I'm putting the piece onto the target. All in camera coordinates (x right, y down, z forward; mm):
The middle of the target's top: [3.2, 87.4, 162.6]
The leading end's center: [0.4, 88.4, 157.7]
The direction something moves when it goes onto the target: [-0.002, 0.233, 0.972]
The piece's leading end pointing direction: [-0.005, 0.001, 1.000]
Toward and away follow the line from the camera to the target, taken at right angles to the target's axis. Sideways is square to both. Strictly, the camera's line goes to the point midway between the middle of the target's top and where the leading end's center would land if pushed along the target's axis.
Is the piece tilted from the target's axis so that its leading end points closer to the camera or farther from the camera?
closer
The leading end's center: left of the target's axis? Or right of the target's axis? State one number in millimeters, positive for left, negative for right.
3
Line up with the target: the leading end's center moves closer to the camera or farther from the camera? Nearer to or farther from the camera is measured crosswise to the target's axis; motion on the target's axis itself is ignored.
closer
